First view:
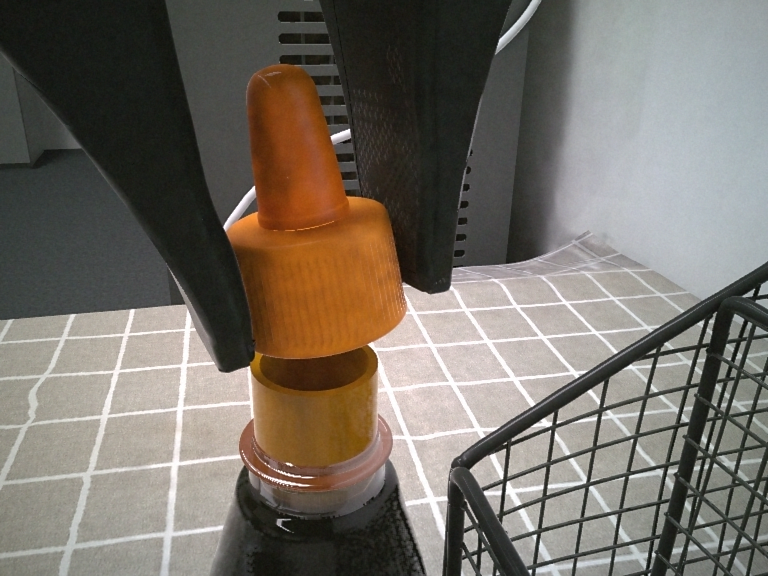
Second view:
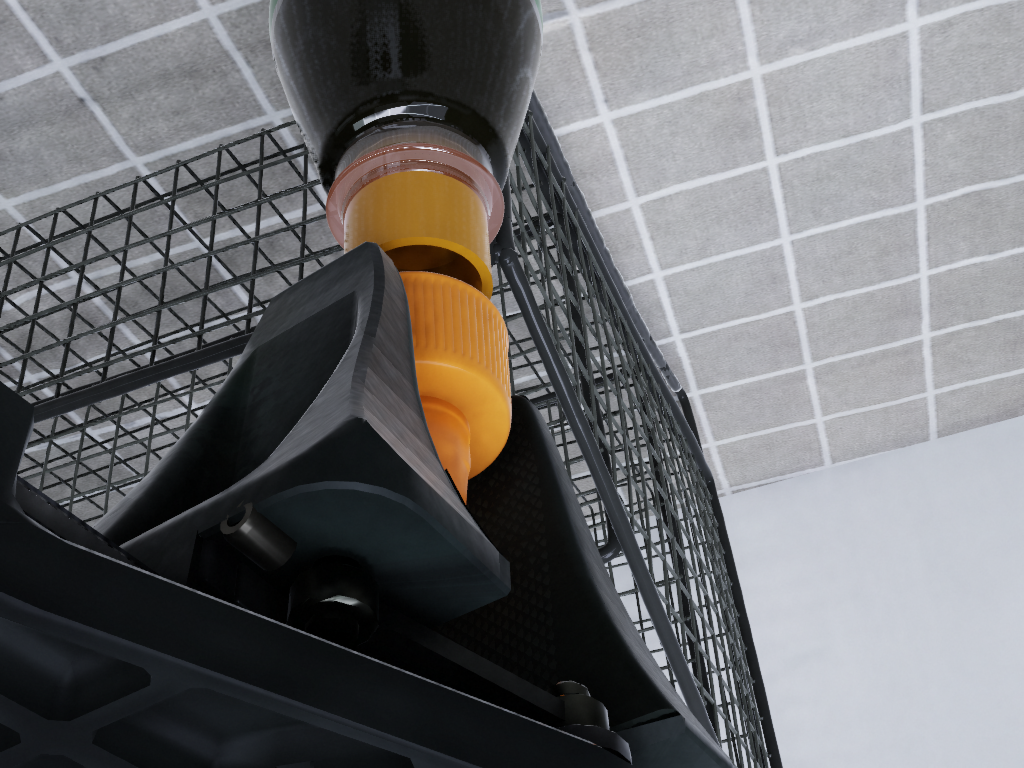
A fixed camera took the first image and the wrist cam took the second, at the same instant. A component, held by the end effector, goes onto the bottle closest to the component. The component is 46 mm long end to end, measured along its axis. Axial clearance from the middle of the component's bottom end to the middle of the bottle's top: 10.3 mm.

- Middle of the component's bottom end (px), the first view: (324, 318)
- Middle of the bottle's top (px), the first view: (314, 361)
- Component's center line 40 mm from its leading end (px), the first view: (284, 102)
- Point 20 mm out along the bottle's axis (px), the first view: (313, 267)
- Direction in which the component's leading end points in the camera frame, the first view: [0.13, 0.92, 0.38]
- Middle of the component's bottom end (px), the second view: (412, 346)
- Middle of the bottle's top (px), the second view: (419, 290)
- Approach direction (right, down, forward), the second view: [-0.08, -0.79, 0.61]
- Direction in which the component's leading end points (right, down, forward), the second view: [-0.10, -0.68, 0.73]
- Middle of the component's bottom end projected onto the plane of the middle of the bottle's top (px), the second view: (410, 299)
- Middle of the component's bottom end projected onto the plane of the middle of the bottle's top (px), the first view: (324, 366)

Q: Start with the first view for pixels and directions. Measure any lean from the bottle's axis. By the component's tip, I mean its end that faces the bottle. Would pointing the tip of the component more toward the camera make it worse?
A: Yes

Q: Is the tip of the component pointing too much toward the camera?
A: Yes

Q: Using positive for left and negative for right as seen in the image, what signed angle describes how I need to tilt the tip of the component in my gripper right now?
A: 9°

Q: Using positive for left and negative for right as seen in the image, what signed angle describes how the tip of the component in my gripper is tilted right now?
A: -9°

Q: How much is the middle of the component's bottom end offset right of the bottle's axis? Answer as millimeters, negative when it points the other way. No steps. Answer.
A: 1.9

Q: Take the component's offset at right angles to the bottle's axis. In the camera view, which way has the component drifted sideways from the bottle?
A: To the right

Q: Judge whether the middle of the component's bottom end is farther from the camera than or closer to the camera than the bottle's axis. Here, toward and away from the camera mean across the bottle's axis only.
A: Closer

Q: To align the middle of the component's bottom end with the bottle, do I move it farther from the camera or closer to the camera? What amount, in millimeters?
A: Farther, 2.1 mm

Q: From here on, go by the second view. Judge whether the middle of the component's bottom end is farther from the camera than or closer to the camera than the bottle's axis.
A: Farther

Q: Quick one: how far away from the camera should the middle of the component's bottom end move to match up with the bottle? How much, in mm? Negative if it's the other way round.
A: -2.3
